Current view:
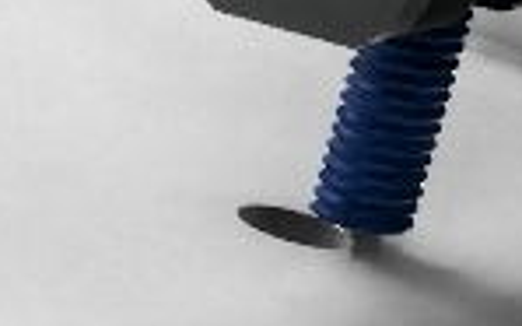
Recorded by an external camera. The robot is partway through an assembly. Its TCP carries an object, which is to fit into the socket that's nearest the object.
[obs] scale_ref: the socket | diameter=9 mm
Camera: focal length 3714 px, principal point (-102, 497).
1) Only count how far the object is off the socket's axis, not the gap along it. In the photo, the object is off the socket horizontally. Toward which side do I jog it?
The left side
